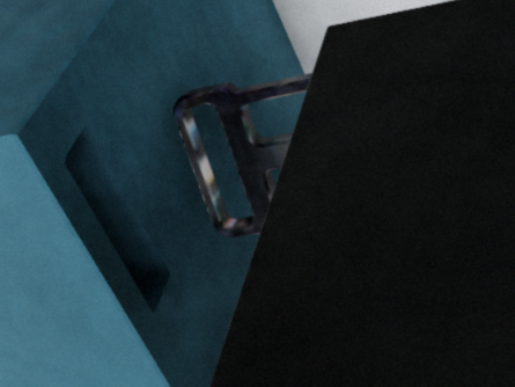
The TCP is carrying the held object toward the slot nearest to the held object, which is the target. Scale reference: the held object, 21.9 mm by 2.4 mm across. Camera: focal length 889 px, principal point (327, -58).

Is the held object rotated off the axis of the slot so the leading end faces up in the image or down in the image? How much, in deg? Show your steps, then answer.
Leading end at (195, 168)
10 mm back along its center line: (259, 155)
If it were straight, that would be at (259, 155)
The difference has a component of 0.4 px up in the image
At about 7.44 px/mm, that's 0.4 / 7.44 = 0.1 mm
Its rear end leans asin(0.1 / 10) = 1° that way, so its leading end points down in the image
=> 1° down
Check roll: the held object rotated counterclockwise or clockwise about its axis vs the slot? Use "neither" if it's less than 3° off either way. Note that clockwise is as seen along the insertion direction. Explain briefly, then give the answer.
Across its leading end, its midline runs from (170, 99) to (219, 235)
Matched to the slot, that would run from (164, 108) to (225, 224)
So it's rolled about 14° clockwise
=> clockwise
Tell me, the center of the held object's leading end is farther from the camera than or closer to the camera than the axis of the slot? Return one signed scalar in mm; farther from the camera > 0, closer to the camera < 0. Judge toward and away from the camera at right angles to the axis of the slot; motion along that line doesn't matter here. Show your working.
Leading end at (195, 168), slot at (120, 221)
Gap along the axis ≈ 6.1 mm
Pushed straight in, it lands at (157, 175)
Its miss has a component of 42.8 px farther from the camera
Scale that way ≈ 3.94 px/mm
Offset = 42.8 / 3.94 = 10.9 mm
=> 10.9
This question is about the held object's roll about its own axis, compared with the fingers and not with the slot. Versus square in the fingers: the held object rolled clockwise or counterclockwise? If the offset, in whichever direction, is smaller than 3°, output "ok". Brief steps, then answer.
Across its leading end, its midline runs from (170, 99) to (219, 235)
Square in the fingers, that would run from (163, 109) to (225, 222)
So it's rolled about 15° clockwise
=> clockwise
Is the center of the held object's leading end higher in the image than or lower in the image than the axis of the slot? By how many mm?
5.0 mm higher
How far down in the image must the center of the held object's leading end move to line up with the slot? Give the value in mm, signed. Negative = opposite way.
5.0
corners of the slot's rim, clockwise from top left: (85, 124), (170, 273), (154, 314), (62, 160)
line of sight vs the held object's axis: 62°
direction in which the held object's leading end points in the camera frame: [-0.92, 0.25, 0.29]
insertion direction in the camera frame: [-0.93, 0.24, 0.29]
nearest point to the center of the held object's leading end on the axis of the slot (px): (161, 213)
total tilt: 0°
